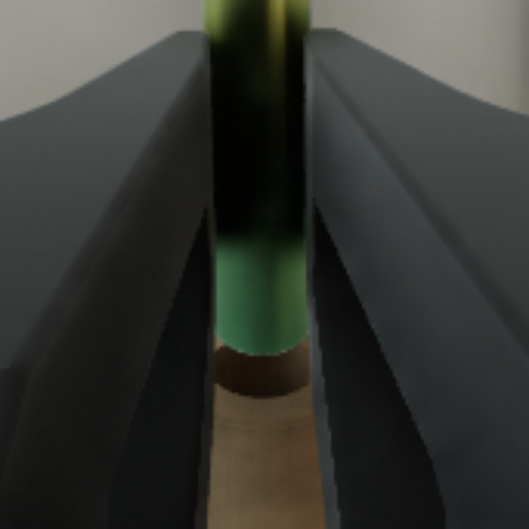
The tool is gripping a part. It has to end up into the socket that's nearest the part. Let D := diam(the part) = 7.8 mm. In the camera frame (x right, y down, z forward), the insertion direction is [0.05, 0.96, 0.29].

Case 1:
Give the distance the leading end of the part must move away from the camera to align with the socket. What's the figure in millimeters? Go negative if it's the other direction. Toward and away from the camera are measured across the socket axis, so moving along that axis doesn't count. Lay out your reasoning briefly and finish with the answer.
Leading end at [261, 335], socket at [262, 365]
Gap along the axis ≈ 6.2 mm
Pushed straight in, it lands at [264, 403]
Its miss has a component of 37.8 px closer to the camera
Scale that way ≈ 7.3 px/mm
Offset = 37.8 / 7.3 = 5.2 mm
Answer: 5.2

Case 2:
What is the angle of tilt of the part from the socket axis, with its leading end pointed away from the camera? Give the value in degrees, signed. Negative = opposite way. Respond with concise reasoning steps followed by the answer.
If it were straight, the part would be seen about 57° from end-on
It's seen about 52° from end-on
Its tail end leans 57 - 52 = 5° closer to the camera, so its leading end points farther from the camera
Answer: 5
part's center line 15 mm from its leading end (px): [259, 169]
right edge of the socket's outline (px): [317, 365]
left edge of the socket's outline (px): [208, 366]
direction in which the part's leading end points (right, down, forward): [0.04, 0.93, 0.37]
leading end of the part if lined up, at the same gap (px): [260, 299]
